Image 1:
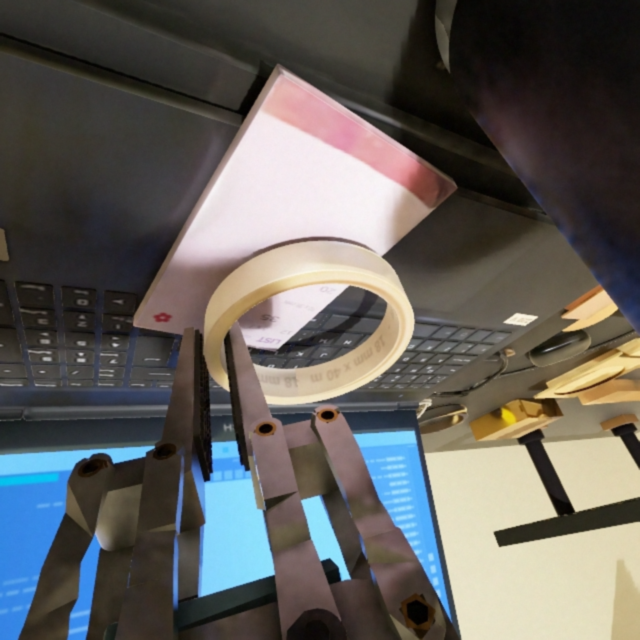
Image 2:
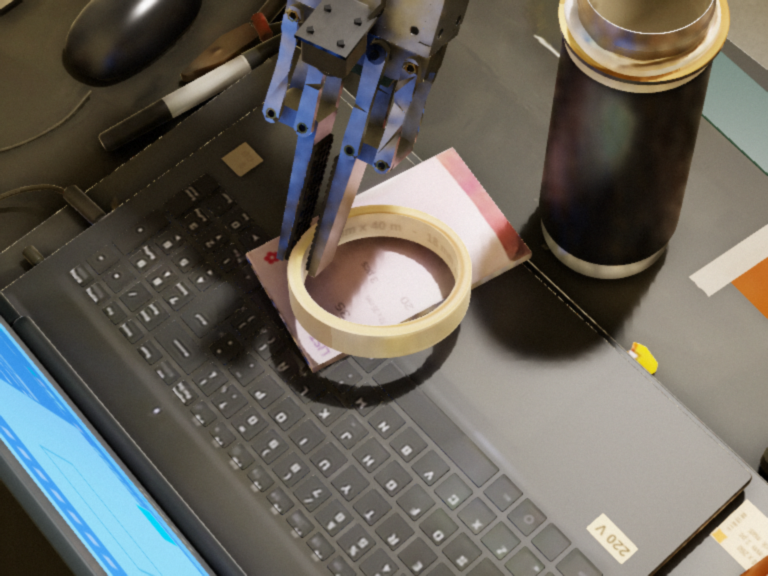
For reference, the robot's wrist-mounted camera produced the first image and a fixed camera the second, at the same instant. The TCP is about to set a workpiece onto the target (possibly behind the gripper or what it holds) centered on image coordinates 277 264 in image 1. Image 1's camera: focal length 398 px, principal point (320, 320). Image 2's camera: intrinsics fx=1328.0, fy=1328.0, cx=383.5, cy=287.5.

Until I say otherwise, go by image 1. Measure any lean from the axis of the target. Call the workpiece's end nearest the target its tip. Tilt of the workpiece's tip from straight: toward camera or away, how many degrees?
Away, 11°

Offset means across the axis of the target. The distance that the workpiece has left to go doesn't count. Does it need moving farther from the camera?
No.

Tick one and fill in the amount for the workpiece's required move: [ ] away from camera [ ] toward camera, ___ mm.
Toward camera, 29.7 mm

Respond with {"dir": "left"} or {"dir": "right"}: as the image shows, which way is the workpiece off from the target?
{"dir": "right"}

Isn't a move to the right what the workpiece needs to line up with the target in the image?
No
